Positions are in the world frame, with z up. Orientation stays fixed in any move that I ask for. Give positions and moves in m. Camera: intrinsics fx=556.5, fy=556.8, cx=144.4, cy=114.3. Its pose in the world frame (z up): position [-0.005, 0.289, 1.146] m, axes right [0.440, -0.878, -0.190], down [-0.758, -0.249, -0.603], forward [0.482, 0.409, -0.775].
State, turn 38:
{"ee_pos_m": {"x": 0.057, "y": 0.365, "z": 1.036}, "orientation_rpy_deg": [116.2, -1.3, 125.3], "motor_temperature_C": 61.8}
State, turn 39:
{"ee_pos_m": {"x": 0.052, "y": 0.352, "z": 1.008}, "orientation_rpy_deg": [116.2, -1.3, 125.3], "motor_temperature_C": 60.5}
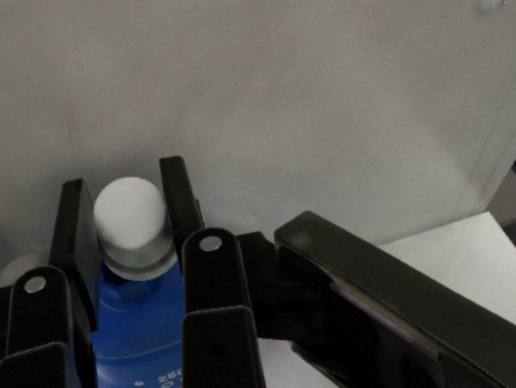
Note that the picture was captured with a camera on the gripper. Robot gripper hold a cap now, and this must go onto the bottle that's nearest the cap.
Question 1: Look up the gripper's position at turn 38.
{"x": 0.057, "y": 0.365, "z": 1.036}

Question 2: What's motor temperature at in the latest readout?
60.5 C

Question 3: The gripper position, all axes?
{"x": 0.052, "y": 0.352, "z": 1.008}

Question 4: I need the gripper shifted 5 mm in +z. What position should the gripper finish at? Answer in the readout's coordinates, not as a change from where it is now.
{"x": 0.052, "y": 0.352, "z": 1.013}

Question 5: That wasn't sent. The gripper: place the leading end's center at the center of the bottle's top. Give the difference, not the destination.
{"x": -0.005, "y": 0.007, "z": -0.011}
